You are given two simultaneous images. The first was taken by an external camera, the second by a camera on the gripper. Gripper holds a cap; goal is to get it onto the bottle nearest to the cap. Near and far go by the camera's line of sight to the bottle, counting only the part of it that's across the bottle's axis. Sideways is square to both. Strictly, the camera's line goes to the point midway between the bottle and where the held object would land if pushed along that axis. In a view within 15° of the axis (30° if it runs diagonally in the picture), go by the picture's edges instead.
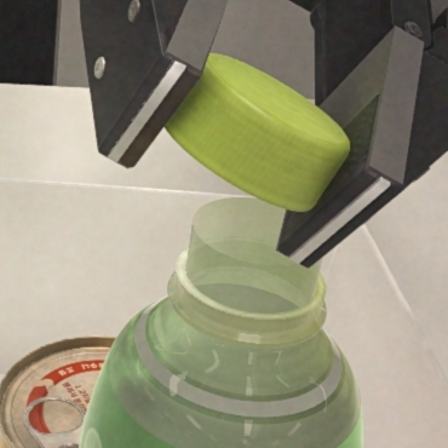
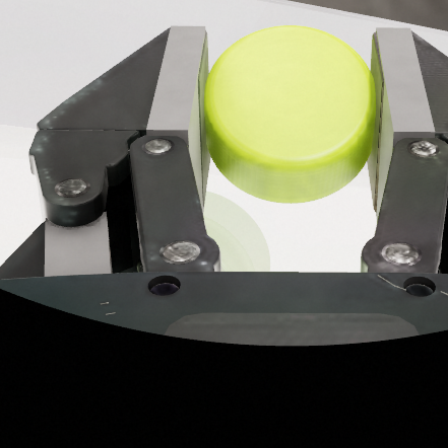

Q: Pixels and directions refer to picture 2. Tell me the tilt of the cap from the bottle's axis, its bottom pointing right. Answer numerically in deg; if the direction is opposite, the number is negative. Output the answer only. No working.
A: 17
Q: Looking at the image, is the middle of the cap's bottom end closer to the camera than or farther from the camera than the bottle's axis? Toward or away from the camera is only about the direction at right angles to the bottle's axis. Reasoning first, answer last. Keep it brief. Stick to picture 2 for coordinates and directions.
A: Picture 2: bottom at [290, 129], bottle at [205, 249]
Picture 1: bottom at [236, 157], bottle at [258, 229]
Let g be the gap along the axis, d the offset away from picture 2's camera, and s the offset to the right in picture 2
s ≈ -0.4 mm
In picture 2 it looks 25.8 mm out along the axis: 0.59 g + 0.81 d = 25.8
In picture 1 it looks 11.2 mm out along the axis: 0.87 g - 0.45 d + 0.18 s = 11.2
Solving: g = 21.4 mm, d = 16.3 mm
=> Farther
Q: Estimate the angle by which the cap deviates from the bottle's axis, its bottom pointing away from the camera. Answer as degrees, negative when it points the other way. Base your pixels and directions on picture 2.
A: 17
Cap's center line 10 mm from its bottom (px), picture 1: [269, 108]
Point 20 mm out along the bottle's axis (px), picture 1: [276, 135]
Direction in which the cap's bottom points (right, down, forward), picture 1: [-0.46, 0.79, 0.40]
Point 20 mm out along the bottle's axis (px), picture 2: [247, 191]
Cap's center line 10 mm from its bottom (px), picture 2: [290, 98]
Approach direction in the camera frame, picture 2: [-0.41, 0.56, 0.72]
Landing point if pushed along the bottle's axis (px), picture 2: [244, 191]
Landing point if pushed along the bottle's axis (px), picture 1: [218, 263]
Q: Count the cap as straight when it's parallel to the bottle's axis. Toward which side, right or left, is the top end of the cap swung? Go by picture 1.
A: right
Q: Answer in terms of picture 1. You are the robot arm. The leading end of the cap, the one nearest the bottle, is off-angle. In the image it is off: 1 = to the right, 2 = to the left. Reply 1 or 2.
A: 2
